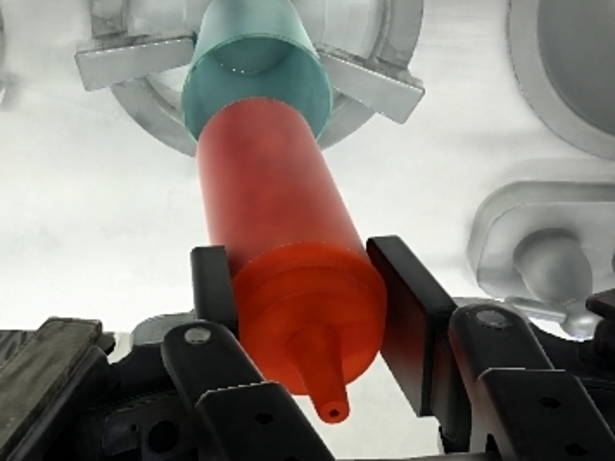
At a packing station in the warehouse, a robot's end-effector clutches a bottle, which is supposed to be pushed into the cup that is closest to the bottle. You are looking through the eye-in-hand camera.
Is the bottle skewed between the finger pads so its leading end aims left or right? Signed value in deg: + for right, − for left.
0

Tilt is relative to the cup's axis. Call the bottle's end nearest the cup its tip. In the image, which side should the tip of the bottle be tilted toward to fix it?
Right

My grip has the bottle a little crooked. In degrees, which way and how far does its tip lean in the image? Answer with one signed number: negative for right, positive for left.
5°

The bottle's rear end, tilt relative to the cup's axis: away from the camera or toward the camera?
Toward

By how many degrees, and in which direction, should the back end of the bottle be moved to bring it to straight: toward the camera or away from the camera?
5°, away from the camera
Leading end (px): (254, 151)
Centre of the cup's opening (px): (256, 105)
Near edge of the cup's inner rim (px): (249, 36)
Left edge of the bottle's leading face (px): (196, 160)
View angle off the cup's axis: 26°
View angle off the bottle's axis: 25°
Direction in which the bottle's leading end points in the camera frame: [-0.01, -0.50, 0.86]
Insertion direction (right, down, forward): [0.07, -0.58, 0.81]
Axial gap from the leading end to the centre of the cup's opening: 29 mm
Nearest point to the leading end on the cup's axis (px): (260, 149)
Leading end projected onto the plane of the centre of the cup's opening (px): (250, 107)
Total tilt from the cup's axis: 7°
